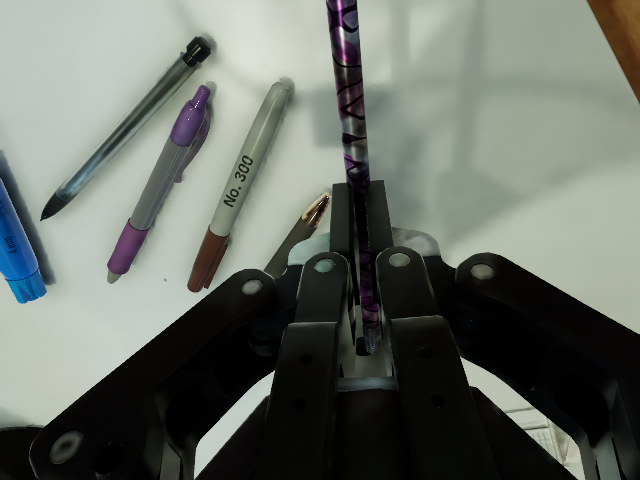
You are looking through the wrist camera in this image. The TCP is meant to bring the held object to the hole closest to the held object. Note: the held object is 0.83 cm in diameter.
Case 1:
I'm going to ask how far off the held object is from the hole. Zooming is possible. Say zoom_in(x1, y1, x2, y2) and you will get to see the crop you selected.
zoom_in(330, 270, 430, 370)
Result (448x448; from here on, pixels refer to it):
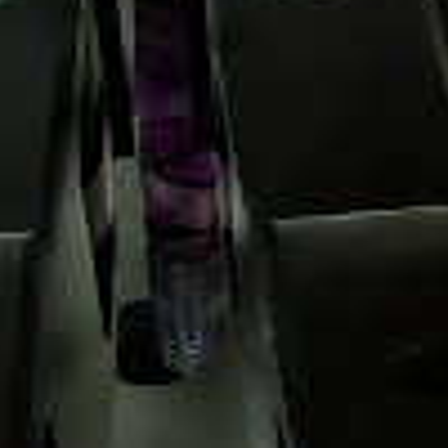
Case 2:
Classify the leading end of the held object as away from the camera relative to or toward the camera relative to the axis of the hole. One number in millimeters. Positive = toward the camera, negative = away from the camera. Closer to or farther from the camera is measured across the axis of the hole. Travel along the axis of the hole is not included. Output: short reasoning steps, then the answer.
Leading end at (196, 350), hole at (150, 341)
Gap along the axis ≈ 0.4 mm
Pushed straight in, it lands at (196, 352)
Its miss has a component of 14.9 px toward the camera
Scale that way ≈ 7.5 px/mm
Offset = 14.9 / 7.5 = 2.0 mm
Answer: 2.0
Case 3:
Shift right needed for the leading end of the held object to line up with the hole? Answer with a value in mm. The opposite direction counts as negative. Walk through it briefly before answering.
Leading end at (196, 350), hole at (150, 341)
Gap along the axis ≈ 0.4 mm
Pushed straight in, it lands at (196, 352)
Its miss has a component of 45.2 px right
Scale that way ≈ 9.57 px/mm
Offset = 45.2 / 9.57 = 4.7 mm
Answer: -4.7
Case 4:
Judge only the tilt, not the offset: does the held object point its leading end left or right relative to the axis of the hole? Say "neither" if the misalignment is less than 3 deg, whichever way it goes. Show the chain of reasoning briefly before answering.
Leading end at (196, 350)
30 mm back along its center line: (178, 153)
If it were straight, that would be at (175, 138)
The difference has a component of 1.3 px right
At about 10.63 px/mm, that's 1.3 / 10.63 = 0.1 mm
Its tail end leans asin(0.1 / 30) = 0° that way
Answer: neither
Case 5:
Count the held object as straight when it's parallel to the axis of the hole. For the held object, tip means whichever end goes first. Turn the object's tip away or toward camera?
toward
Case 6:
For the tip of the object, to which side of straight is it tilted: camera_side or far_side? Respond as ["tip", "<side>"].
["tip", "far_side"]
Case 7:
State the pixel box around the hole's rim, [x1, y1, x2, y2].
[94, 299, 206, 386]
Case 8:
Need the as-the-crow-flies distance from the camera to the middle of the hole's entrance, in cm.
19.7 cm
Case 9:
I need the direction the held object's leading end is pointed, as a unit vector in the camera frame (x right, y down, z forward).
[0.14, 0.78, 0.61]
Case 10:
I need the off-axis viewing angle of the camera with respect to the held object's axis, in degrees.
37 deg
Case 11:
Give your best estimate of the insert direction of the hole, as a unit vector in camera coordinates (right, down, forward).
[0.14, 0.82, 0.55]
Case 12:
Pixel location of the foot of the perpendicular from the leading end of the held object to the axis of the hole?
(150, 339)
